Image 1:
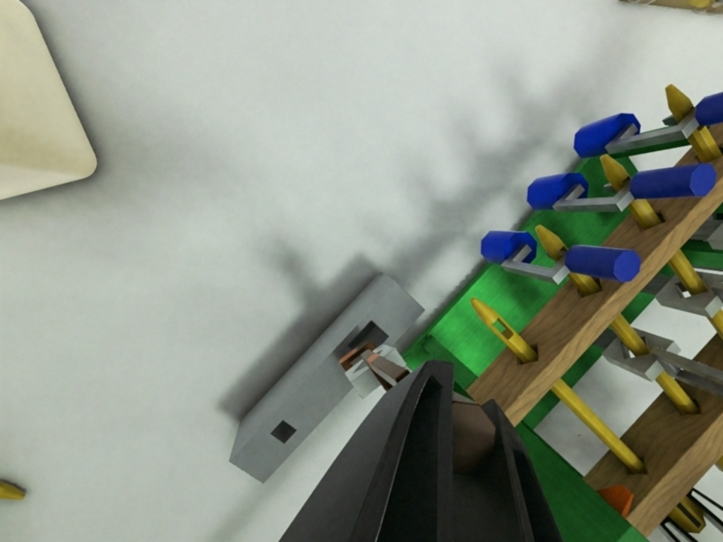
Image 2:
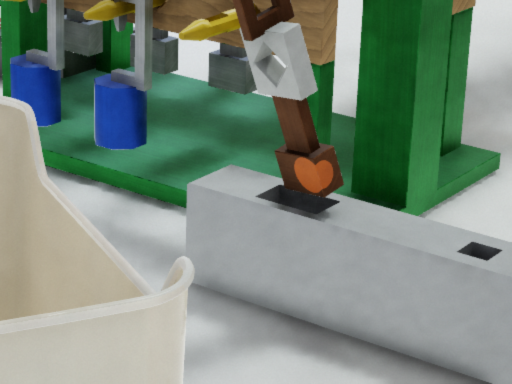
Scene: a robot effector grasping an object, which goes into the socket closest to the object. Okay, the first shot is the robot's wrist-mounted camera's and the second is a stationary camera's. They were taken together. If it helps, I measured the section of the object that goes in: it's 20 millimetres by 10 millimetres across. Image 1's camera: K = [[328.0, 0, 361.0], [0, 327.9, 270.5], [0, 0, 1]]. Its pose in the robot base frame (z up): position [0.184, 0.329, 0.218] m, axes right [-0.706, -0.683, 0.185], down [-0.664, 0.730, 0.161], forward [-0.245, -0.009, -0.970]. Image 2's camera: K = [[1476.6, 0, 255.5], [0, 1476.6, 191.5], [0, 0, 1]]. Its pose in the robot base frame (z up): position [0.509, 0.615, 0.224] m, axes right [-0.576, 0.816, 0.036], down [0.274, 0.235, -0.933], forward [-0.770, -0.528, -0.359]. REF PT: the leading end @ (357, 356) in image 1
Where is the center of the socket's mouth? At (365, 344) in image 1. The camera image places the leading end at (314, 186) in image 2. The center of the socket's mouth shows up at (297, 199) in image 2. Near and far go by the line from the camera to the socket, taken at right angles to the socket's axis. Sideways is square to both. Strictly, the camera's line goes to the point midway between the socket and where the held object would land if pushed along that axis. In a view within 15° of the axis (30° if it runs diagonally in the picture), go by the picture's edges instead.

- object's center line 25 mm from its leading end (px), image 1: (364, 362)
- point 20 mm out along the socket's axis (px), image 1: (373, 358)
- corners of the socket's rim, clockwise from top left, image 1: (371, 319), (389, 336), (360, 367), (341, 352)
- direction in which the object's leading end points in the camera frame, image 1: [-0.15, 0.15, 0.98]
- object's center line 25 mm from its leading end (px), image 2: (296, 121)
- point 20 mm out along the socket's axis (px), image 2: (300, 144)
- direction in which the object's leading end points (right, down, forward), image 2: [0.26, 0.87, 0.41]
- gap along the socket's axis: 6.8 mm
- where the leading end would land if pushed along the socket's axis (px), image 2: (313, 205)
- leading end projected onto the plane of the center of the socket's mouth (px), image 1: (355, 352)
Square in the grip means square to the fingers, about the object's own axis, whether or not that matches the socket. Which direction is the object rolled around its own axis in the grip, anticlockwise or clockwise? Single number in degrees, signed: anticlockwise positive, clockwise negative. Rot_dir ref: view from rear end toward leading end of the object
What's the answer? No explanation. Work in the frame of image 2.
-13
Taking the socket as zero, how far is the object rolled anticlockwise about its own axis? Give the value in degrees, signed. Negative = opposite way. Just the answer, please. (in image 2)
-13
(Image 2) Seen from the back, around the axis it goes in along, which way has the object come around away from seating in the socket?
Clockwise
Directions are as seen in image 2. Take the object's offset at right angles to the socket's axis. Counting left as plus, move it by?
5.6 mm
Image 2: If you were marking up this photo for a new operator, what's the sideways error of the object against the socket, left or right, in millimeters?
Right, 5.6 mm
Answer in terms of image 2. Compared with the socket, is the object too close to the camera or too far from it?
Too close
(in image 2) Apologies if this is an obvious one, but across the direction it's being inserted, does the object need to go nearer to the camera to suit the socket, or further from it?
further
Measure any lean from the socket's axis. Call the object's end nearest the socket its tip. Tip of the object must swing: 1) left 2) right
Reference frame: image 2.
1
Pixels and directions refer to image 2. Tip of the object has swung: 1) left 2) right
2
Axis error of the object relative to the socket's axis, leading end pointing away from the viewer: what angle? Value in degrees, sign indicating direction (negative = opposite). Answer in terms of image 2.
5
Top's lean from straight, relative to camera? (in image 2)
5° toward the camera.
